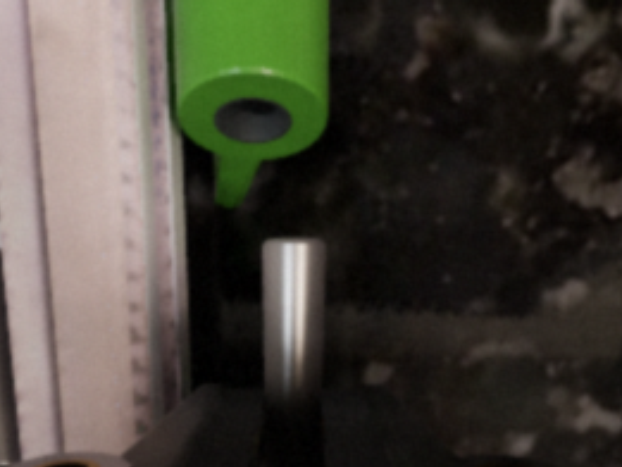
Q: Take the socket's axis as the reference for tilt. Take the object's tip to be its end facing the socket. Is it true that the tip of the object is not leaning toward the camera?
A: No
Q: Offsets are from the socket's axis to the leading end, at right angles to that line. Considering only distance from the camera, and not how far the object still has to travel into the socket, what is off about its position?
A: It is too close to the camera
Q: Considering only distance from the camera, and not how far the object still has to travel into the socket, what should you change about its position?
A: Move it farther from the camera
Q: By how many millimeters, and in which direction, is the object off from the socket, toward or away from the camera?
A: 1.8 mm toward the camera
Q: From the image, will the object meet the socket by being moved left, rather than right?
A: Yes
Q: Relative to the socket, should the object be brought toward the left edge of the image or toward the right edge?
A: It should be brought toward the left edge.
